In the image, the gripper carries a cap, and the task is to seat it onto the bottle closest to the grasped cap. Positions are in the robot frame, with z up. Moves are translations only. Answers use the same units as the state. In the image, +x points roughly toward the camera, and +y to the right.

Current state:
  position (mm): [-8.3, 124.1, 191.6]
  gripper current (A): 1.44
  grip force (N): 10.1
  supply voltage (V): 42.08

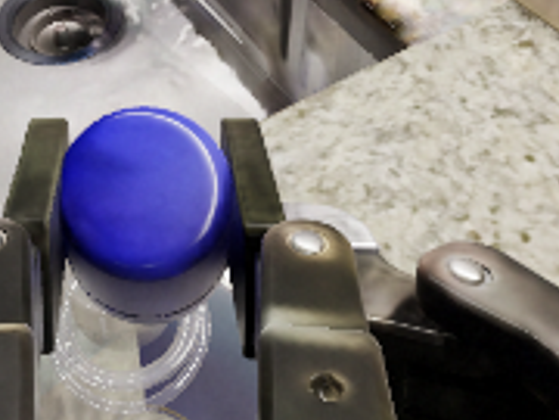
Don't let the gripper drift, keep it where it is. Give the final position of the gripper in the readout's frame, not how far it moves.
[-8.3, 124.1, 191.6]
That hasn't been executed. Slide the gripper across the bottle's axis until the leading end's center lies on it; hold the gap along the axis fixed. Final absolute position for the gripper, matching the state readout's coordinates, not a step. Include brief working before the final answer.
Now at [-8.3, 124.1, 191.6]
Move by [-1.3, -6.6, 0.0]
x: -8.3 - 1.3 = -9.6
y: 124.1 - 6.6 = 117.5
z: 191.6 + 0.0 = 191.6
Answer: [-9.6, 117.5, 191.6]
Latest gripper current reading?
1.44 A
